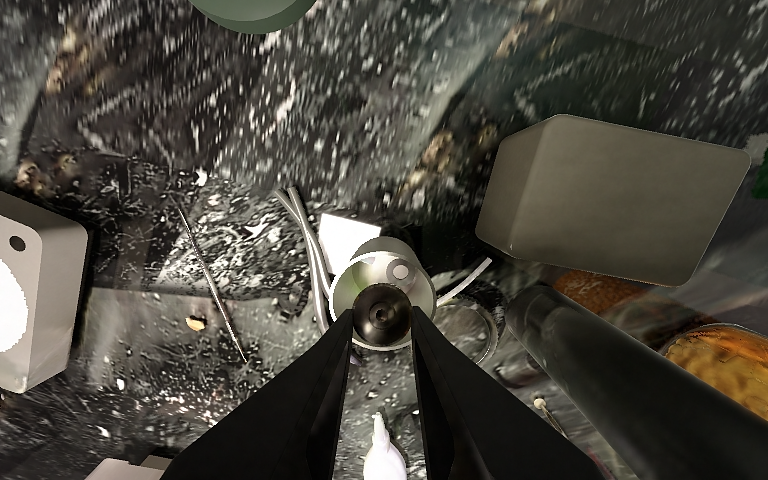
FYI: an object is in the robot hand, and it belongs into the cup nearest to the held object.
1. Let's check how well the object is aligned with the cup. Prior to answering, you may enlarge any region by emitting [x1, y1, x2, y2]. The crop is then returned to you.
[290, 190, 500, 400]
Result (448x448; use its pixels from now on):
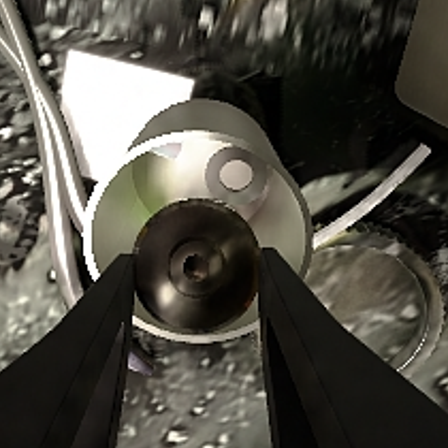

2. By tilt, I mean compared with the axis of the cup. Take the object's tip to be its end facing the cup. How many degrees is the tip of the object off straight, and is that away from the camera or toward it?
19°, away from the camera

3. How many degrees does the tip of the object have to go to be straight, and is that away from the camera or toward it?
19°, toward the camera

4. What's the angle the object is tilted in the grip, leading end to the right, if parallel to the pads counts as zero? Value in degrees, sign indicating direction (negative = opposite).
0

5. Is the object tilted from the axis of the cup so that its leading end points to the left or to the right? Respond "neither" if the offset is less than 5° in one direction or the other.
neither

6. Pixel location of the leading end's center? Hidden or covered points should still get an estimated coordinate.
(196, 261)

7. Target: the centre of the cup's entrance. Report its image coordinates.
(197, 242)

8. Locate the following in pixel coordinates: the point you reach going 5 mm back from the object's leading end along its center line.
(196, 266)

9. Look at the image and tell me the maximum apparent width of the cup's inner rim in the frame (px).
215 px

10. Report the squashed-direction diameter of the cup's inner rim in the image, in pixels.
196 px

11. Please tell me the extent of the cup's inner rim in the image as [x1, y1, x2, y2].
[91, 139, 305, 336]

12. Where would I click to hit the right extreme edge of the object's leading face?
(260, 265)

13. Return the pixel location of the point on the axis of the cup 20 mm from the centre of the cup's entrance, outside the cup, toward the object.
(194, 287)

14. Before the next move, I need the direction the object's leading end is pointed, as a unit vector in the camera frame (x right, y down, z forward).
[0.00, 0.12, 0.99]

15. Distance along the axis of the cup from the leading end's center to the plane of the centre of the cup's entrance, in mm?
8.8 mm

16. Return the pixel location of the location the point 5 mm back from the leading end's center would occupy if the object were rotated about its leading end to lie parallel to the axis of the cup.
(195, 273)

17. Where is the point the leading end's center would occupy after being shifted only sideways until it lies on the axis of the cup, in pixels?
(196, 260)

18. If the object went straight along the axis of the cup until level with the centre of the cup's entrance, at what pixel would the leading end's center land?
(197, 244)
